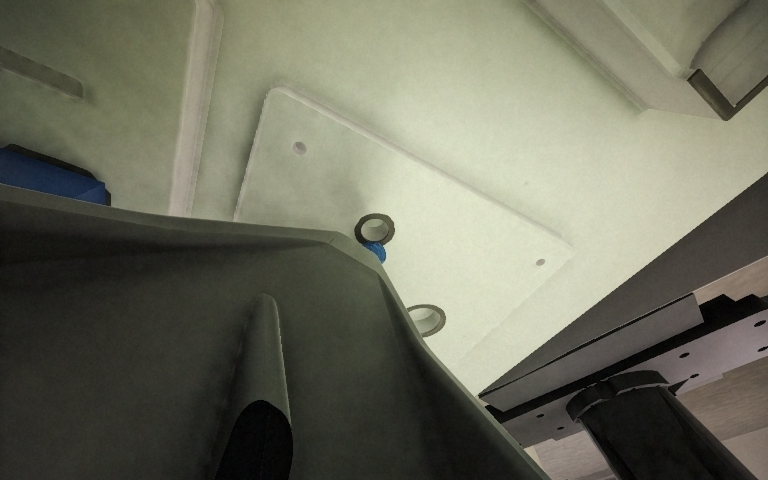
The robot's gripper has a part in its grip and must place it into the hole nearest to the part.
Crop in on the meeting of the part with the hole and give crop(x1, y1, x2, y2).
crop(320, 190, 420, 290)
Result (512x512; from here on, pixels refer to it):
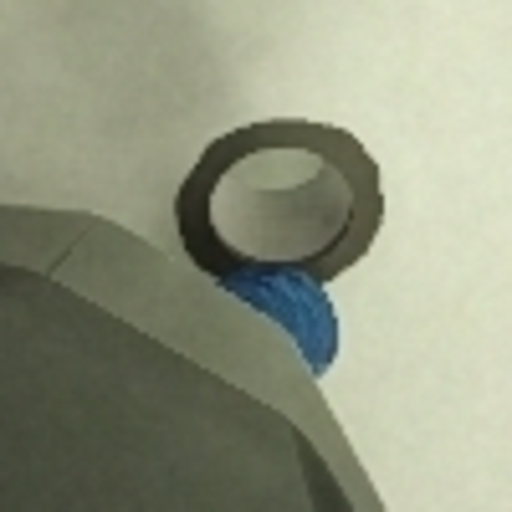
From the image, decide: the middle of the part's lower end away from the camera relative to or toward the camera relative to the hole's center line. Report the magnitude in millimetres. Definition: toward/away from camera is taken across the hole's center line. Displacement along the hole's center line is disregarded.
away, 6 mm
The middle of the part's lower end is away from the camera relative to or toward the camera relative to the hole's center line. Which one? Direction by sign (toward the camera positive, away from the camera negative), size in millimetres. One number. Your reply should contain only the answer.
-6
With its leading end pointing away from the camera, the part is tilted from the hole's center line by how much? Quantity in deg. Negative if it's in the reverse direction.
26
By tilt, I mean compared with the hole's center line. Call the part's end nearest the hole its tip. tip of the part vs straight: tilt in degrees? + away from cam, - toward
+26°
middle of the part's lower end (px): x=274, y=329
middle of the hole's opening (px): x=281, y=210
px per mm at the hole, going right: 16.3
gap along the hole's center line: 5 mm
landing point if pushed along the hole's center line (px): x=270, y=286
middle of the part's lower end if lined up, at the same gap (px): x=286, y=251
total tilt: 32°
